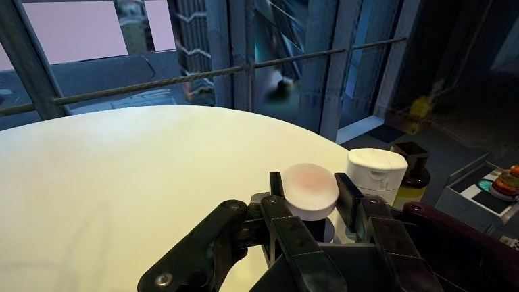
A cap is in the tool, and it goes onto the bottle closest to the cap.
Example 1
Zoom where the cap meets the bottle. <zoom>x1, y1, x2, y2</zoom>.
<zoom>270, 160, 380, 270</zoom>
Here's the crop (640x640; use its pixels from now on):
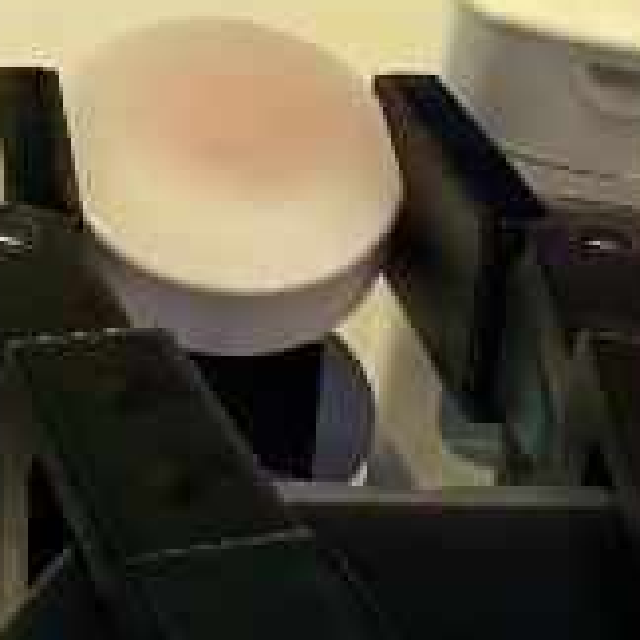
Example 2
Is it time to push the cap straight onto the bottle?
Not yet. Tilt the cap's rear end 2° to the left and 10° further from the camera, pivoting on its bottom. Shift the cap 5 mm to the right and 5 mm nearer to the camera. Then push it straight on.
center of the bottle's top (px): (231, 388)
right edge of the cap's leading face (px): (387, 239)
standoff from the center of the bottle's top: 24 mm
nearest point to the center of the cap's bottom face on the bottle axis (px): (251, 245)
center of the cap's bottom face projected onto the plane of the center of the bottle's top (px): (195, 347)
